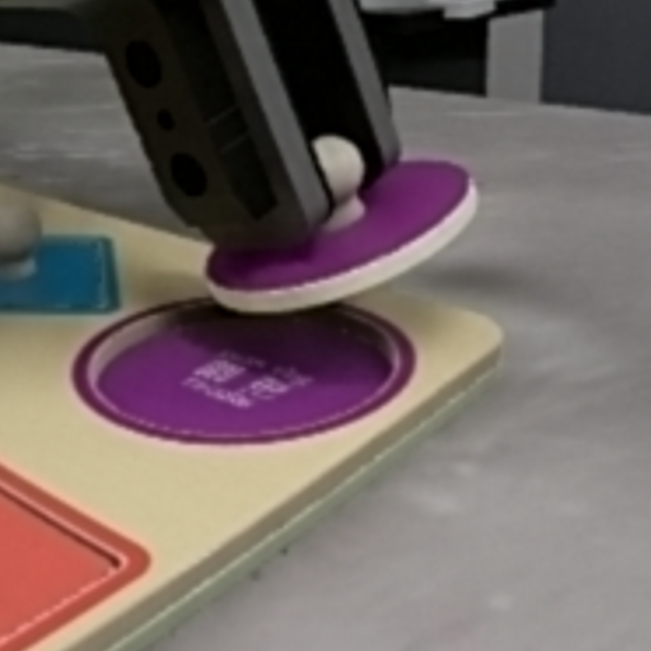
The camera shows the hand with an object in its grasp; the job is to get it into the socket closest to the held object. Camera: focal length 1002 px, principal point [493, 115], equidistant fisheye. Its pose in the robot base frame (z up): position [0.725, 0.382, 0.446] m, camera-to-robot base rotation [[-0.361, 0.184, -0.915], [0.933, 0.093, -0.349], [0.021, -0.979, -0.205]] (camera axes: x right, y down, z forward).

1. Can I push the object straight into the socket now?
No. Tilt the object's rear end 18.4° to the right, pivoting on its leading end. Move the object 1.54 cm to the left and 1.29 cm toward the viewer. Then push it straight in.
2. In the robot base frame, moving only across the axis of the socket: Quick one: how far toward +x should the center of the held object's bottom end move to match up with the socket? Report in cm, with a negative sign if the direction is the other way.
+1.92
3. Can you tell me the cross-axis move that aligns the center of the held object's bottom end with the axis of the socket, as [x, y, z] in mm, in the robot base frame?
[19.2, -5.9, 0.0]
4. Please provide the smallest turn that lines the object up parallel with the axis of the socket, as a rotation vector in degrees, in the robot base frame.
[-15, -11, 0]
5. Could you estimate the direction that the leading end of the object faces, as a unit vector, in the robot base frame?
[-0.19, 0.25, -0.95]
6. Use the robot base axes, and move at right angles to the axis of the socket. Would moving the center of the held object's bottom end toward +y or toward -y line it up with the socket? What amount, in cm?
-y, 0.59 cm
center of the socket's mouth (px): [243, 357]
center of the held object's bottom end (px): [342, 238]
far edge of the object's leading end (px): [334, 196]
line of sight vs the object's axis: 69.9°
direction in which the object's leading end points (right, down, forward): [0.28, 0.92, 0.28]
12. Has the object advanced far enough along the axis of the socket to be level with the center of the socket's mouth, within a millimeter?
no
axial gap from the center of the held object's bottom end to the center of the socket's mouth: 1.30 cm
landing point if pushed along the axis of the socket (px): [344, 318]
